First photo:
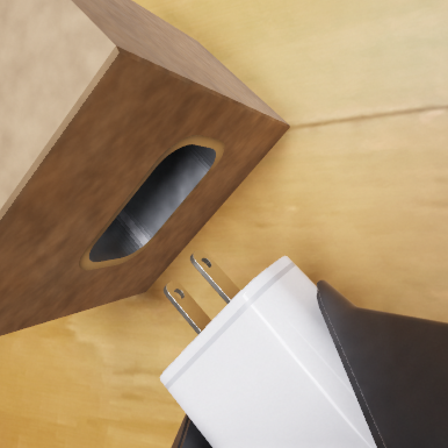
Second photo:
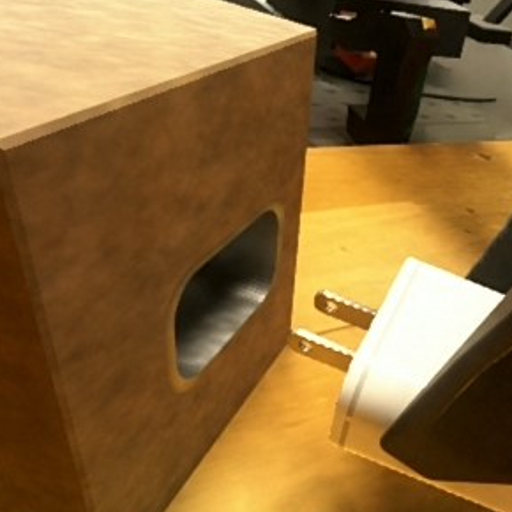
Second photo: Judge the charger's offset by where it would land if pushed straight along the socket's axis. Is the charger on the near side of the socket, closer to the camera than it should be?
Yes
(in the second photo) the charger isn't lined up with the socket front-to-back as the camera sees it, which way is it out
forward, toward the camera
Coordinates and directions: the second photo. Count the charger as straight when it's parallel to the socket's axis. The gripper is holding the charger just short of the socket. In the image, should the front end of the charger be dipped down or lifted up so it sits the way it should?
down
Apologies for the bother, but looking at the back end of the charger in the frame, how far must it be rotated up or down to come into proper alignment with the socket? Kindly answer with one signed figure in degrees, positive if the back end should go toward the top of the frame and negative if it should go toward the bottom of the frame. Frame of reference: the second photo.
+3.8°
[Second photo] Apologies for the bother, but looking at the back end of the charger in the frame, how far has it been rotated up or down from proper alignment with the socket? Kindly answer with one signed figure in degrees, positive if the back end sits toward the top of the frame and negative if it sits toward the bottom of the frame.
-3.8°
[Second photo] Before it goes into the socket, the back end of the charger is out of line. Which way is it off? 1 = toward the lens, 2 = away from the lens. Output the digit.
2
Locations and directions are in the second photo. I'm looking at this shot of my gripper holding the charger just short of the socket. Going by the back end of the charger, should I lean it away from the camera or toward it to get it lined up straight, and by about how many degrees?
Toward the camera, 2.4°
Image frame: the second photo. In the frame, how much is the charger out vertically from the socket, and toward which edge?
1.0 mm, toward the bottom edge
